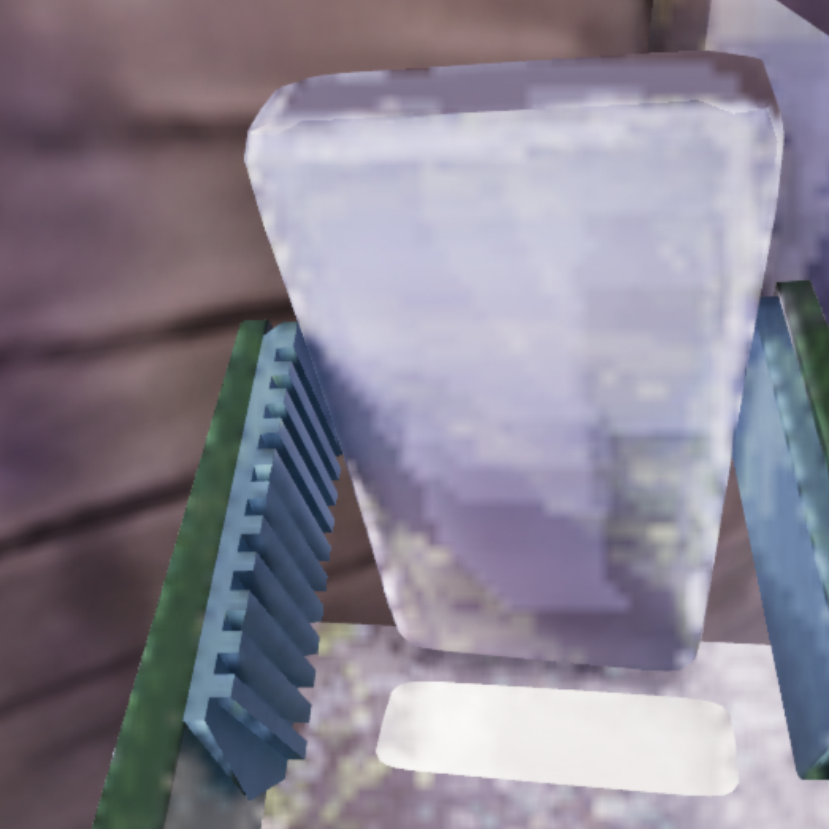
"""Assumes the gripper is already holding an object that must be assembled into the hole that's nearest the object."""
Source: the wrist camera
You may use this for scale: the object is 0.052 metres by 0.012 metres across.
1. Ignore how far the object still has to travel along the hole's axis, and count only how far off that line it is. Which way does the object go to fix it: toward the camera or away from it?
Toward the camera, 17.4 mm.
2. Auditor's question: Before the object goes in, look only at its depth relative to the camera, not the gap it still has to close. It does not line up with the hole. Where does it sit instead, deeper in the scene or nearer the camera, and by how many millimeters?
Deeper in the scene, 17.4 mm
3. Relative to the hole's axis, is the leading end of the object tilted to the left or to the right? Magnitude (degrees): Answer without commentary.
0°
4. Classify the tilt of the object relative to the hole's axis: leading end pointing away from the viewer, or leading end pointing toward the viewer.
away
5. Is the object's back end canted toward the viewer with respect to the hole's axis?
yes
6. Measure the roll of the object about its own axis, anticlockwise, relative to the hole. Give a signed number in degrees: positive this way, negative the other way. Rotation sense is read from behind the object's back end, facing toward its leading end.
-1
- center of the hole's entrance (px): (550, 733)
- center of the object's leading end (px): (544, 632)
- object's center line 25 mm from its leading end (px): (537, 550)
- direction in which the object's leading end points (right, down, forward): [0.14, 0.71, 0.69]
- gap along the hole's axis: 4.2 mm
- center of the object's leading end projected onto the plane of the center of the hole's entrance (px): (545, 647)
